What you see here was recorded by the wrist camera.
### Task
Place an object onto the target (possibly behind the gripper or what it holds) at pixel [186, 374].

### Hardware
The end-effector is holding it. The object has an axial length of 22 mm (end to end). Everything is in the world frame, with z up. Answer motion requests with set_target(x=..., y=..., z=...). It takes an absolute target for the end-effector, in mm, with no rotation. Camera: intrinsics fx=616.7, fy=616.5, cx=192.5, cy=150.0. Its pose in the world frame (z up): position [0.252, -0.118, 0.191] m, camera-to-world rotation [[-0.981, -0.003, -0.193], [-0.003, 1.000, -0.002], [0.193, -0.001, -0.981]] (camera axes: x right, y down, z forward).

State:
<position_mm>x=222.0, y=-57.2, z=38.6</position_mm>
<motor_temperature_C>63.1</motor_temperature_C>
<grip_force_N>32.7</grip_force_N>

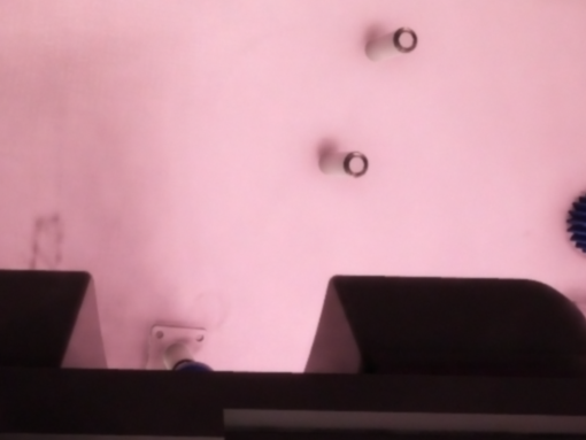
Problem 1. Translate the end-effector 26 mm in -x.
set_target(x=196.0, y=-57.2, z=38.6)
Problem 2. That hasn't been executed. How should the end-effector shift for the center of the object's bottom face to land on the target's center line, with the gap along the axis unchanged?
set_target(x=222.2, y=-57.5, z=38.6)
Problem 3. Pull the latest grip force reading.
32.7 N
